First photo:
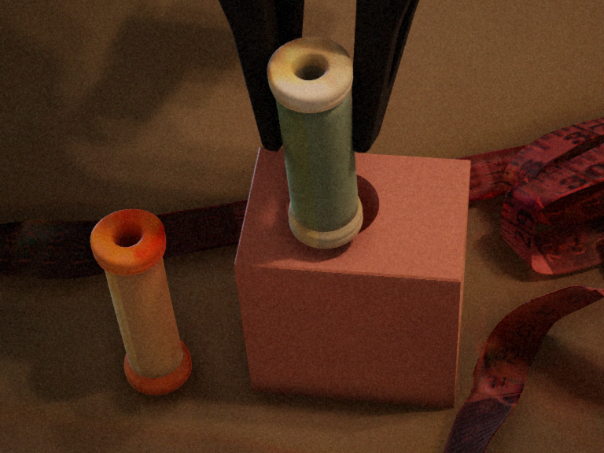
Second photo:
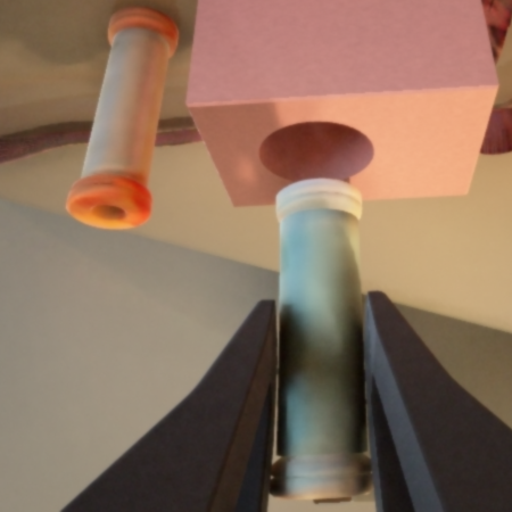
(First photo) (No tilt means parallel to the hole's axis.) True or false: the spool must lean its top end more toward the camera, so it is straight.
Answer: False
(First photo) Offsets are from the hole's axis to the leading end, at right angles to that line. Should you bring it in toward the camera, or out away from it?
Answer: Out away from it
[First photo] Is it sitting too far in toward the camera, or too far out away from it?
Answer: Too far in toward the camera
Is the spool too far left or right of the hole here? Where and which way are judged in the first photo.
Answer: left
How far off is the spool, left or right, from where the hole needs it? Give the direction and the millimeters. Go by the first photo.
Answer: 1.9 mm left
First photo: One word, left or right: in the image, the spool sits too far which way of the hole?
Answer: left
